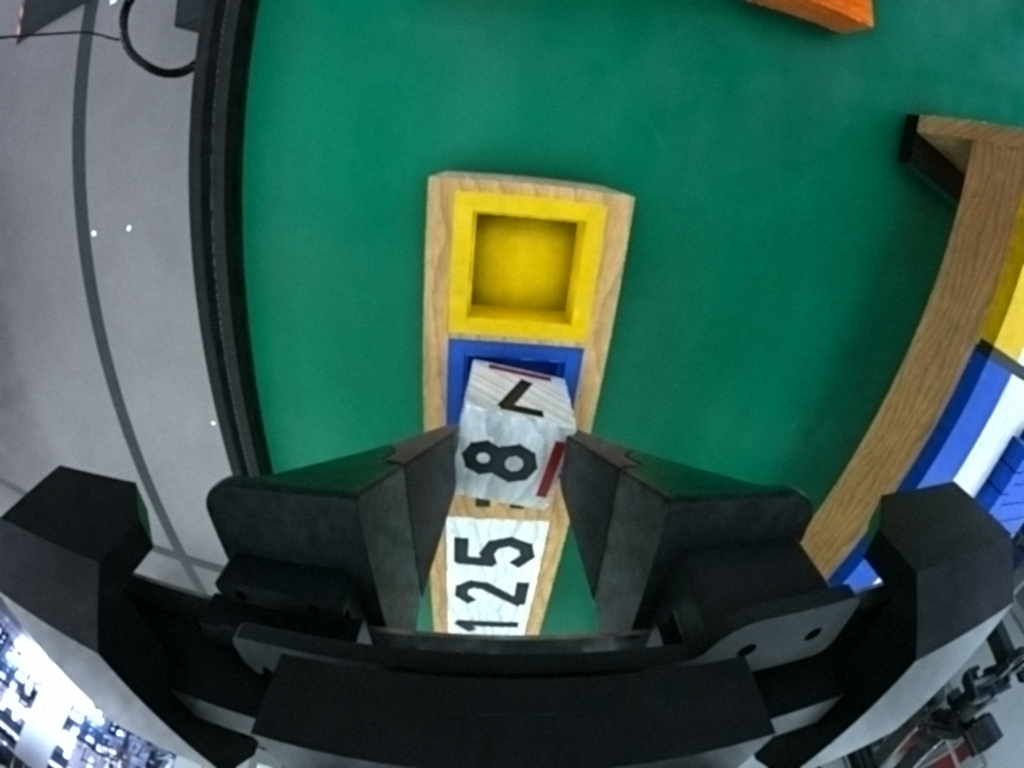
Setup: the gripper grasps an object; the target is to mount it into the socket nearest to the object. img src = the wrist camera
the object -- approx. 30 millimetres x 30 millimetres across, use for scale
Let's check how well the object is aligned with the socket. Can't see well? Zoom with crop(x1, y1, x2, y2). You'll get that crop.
crop(440, 320, 630, 510)
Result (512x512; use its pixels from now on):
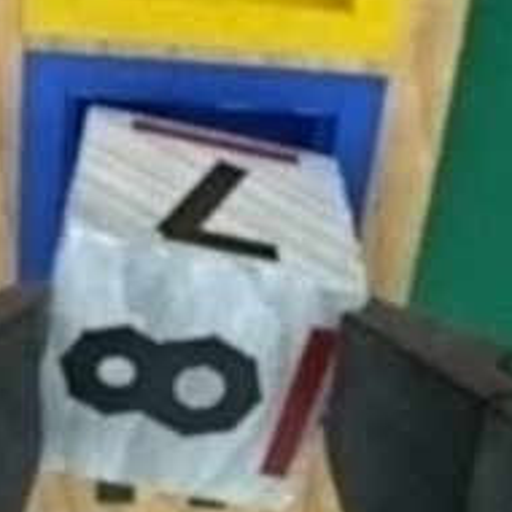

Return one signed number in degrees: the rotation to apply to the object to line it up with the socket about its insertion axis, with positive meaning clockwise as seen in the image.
-9

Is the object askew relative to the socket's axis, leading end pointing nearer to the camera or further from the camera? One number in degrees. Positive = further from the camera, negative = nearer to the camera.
+3

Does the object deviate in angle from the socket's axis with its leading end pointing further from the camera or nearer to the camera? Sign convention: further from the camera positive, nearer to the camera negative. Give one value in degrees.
+3

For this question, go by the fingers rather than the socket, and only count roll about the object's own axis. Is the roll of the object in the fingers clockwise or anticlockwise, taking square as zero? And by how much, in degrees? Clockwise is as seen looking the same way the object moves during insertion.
clockwise, 12 deg

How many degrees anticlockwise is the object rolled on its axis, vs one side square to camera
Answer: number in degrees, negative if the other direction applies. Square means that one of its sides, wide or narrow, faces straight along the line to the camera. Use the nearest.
-14

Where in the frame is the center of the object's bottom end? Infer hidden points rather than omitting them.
[185, 239]

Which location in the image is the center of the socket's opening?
[191, 220]

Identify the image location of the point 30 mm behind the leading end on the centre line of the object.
[185, 385]

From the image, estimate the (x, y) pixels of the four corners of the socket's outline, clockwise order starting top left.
[68, 96], [334, 114], [299, 328], [59, 315]

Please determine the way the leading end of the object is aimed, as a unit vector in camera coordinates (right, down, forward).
[-0.01, -0.45, 0.89]

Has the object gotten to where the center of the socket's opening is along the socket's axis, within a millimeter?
no

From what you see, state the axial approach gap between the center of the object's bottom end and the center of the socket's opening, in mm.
4.8 mm

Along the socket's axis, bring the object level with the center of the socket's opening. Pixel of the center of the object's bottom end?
[184, 218]
